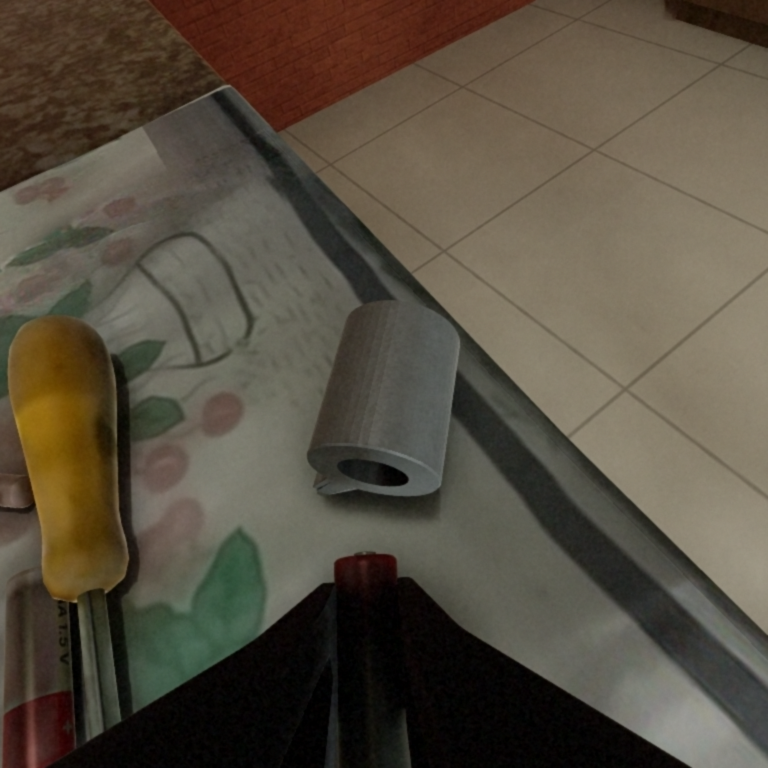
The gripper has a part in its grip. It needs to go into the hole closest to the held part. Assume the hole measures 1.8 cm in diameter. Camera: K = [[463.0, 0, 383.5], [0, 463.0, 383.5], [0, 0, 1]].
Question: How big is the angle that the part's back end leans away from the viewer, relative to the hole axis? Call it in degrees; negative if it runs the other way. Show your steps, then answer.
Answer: If it were straight, the part would be seen about 81° from end-on
It's seen about 83° from end-on
Its back end leans 83 - 81 = 2° away from the viewer, so its leading end points toward the viewer
Answer: 2
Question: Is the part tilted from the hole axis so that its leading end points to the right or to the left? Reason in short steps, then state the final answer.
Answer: Leading end at (364, 552)
30 mm back along its center line: (373, 714)
If it were straight, that would be at (332, 712)
The difference has a component of 40.5 px to the right
At about 5.15 px/mm, that's 40.5 / 5.15 = 7.9 mm
Its back end leans asin(7.9 / 30) = 15° that way, so its leading end points to the left
Answer: Left
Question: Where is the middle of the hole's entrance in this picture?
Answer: (372, 473)
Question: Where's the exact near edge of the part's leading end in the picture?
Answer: (366, 548)
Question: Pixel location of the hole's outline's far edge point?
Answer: (370, 484)
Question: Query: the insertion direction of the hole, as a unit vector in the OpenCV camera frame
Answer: [0.19, -0.86, 0.48]
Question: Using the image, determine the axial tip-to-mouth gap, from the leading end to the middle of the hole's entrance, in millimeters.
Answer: 18.5 mm
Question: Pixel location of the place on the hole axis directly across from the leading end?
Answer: (356, 551)
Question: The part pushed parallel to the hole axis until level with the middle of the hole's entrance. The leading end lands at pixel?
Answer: (380, 474)
